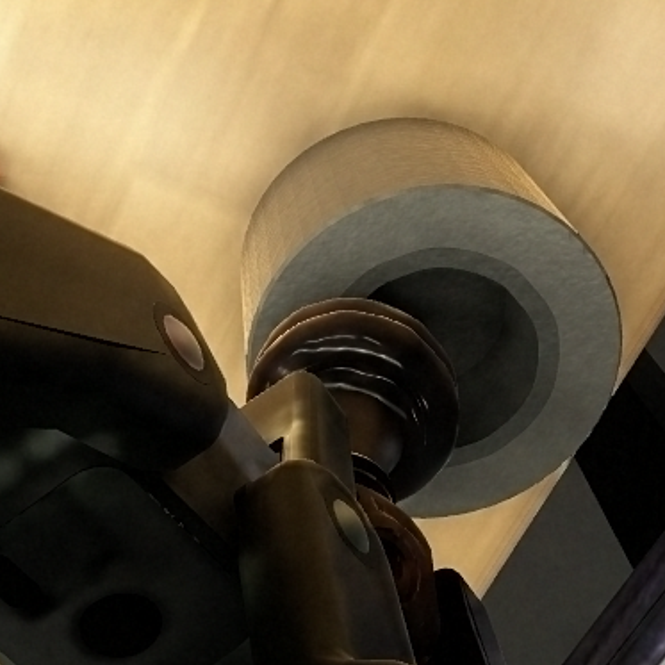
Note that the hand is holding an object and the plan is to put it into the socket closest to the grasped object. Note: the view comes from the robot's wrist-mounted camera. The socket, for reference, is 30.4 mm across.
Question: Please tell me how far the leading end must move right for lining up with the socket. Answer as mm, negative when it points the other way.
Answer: +12.0
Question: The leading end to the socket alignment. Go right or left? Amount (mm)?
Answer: Right, 12.0 mm
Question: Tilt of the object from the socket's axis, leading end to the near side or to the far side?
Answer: Far side
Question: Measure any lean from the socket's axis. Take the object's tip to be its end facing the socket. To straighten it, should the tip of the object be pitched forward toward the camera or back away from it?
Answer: The tip should be pitched forward toward the camera.
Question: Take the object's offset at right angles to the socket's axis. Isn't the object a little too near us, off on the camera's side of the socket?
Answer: Yes
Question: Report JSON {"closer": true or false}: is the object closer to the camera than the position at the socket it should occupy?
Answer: {"closer": true}
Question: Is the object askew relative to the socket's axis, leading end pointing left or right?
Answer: Right
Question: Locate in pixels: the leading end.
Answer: [353, 388]
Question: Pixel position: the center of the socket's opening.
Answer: [435, 363]
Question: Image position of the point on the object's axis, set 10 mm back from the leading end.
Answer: [349, 424]
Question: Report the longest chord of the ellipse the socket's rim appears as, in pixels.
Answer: 209 px
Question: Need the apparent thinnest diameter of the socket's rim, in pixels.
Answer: 181 px
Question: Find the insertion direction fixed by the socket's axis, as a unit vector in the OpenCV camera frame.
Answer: [-0.02, -0.35, 0.94]
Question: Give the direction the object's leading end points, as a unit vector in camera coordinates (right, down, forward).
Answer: [0.15, -0.31, 0.94]
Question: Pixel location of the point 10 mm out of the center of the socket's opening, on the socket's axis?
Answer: [449, 398]
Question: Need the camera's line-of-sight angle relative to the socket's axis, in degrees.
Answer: 31°
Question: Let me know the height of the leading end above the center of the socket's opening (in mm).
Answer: 8.9 mm
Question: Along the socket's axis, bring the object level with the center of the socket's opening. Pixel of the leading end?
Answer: [346, 357]
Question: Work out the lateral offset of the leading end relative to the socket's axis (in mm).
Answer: 13.1 mm
